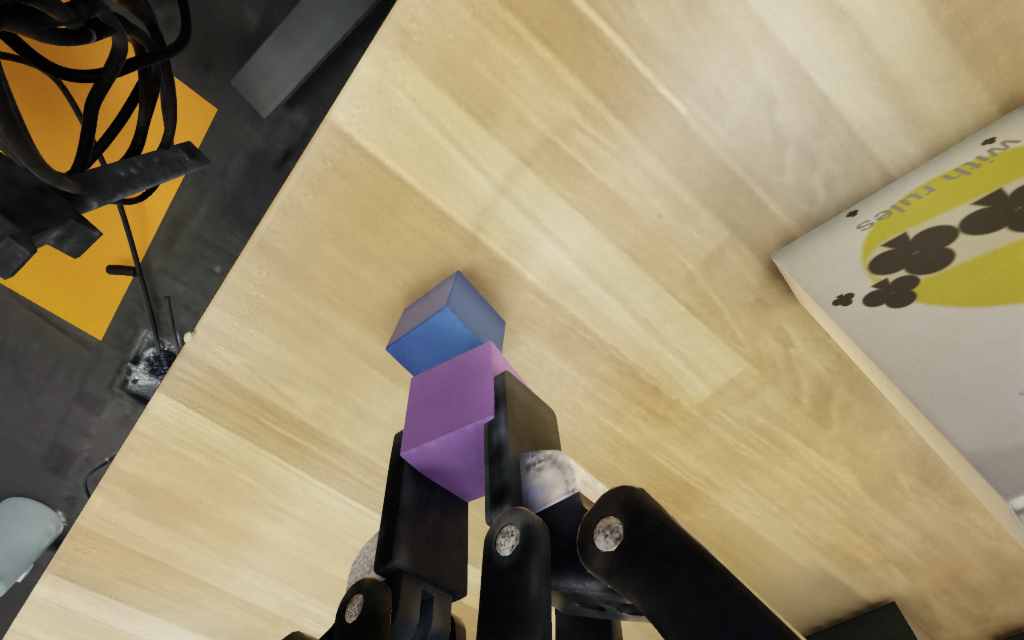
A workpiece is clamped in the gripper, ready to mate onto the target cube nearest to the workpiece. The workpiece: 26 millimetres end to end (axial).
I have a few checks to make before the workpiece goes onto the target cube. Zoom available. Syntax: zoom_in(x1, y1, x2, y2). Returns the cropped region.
zoom_in(300, 150, 670, 520)
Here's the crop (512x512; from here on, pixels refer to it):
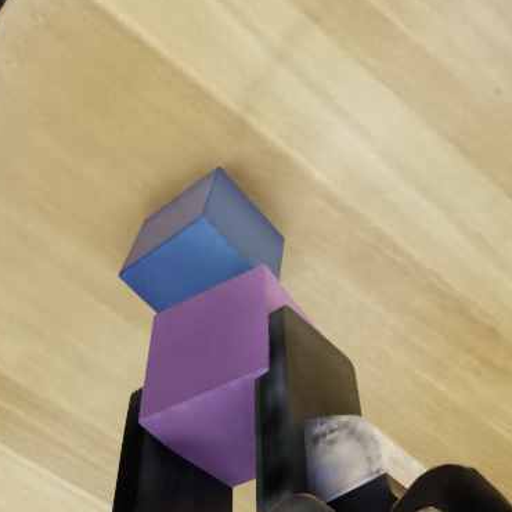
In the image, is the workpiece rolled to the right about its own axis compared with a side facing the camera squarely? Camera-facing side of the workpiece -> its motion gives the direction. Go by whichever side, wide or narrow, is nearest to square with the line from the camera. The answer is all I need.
no
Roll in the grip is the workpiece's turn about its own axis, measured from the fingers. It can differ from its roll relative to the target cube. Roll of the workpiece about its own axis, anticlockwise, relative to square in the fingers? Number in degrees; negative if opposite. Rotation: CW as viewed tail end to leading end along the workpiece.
-8
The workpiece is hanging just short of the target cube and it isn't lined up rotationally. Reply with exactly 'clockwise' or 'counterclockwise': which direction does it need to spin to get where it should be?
counterclockwise
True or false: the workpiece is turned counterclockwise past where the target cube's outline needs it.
False
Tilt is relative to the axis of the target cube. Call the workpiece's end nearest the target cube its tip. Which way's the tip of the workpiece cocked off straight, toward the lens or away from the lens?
Toward
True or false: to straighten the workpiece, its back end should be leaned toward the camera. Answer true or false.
true
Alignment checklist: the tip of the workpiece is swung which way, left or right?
left
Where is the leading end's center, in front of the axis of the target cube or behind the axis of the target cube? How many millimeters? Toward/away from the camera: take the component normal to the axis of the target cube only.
in front, 3.8 mm
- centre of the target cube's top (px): (197, 286)
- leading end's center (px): (243, 328)
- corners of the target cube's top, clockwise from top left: (115, 276), (202, 214), (280, 297), (193, 350)
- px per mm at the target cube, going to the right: 4.6
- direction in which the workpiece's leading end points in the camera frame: [-0.05, -0.63, 0.78]
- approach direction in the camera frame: [0.05, -0.50, 0.86]
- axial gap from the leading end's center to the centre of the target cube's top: 15.6 mm
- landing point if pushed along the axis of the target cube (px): (250, 284)
